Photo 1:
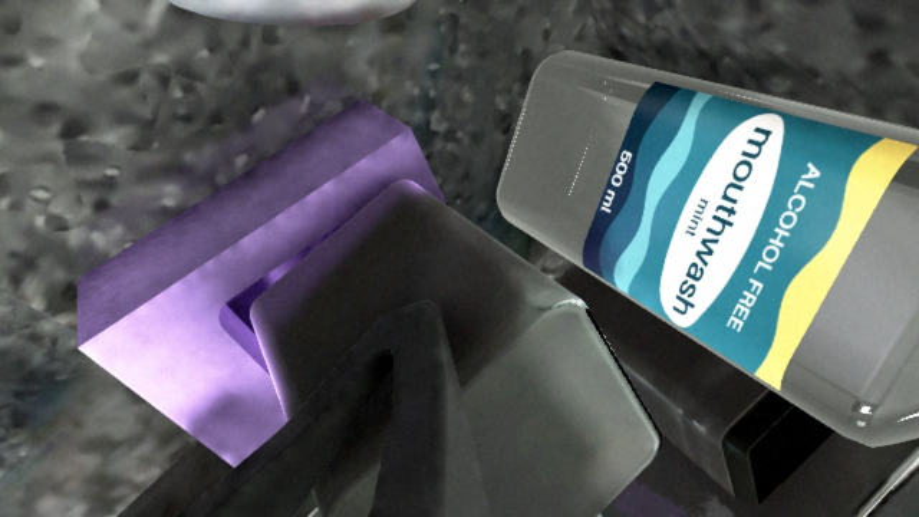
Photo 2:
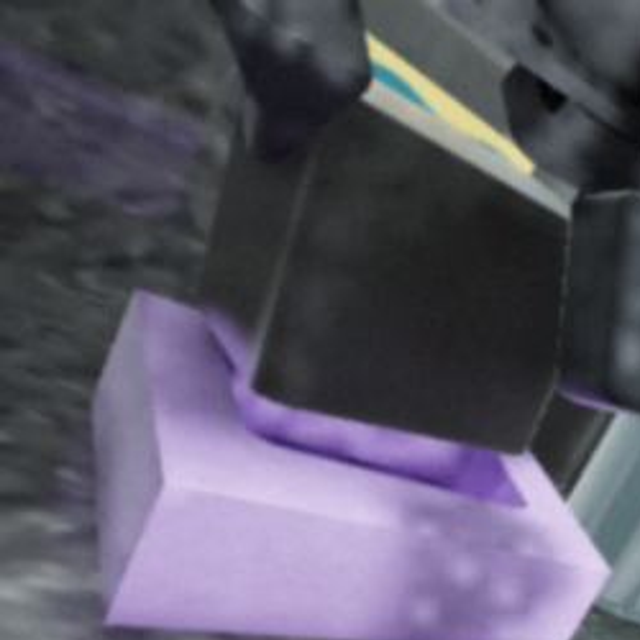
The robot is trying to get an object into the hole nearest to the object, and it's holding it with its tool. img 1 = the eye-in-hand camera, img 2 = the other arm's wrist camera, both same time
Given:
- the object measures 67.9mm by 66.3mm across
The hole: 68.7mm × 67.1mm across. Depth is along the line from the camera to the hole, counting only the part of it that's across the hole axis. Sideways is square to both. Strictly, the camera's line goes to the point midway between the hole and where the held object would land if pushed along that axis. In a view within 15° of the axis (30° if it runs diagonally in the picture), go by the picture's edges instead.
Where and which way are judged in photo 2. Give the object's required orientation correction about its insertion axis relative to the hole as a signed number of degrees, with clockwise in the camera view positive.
6.8°
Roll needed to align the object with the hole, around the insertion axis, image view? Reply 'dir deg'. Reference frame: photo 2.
cw 6.8
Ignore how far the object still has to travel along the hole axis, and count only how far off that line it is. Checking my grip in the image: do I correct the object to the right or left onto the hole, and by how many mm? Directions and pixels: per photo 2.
Right, 7.2 mm
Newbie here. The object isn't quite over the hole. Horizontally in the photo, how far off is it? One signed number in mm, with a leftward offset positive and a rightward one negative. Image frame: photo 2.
+7.2 mm
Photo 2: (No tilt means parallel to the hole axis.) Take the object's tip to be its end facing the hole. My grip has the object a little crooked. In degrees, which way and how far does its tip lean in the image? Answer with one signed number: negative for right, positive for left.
-4.6°
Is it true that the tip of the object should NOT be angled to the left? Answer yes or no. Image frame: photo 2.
no
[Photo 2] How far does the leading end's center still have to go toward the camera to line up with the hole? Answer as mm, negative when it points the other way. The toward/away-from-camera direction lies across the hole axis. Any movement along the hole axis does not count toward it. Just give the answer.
10.1
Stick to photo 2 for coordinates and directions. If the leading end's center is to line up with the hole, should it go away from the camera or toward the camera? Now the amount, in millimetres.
toward, 10.1 mm
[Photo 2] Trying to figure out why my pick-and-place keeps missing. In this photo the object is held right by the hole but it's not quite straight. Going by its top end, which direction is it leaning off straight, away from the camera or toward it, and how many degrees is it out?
Toward the camera, 2.0°
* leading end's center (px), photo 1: (386, 306)
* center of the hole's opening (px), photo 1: (352, 318)
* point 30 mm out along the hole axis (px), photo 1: (386, 367)
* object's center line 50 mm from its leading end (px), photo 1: (452, 389)
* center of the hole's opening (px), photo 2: (388, 431)
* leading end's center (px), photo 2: (377, 385)
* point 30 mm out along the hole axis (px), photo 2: (426, 357)
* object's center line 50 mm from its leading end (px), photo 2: (424, 249)
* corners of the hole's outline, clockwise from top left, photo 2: (217, 335), (479, 426), (533, 512), (246, 438)
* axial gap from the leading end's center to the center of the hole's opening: 10.4 mm
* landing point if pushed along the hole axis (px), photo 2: (365, 410)
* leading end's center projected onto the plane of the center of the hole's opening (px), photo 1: (374, 291)
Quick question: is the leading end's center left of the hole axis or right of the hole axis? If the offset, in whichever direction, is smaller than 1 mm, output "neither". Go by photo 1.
right
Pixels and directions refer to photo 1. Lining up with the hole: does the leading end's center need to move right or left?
left
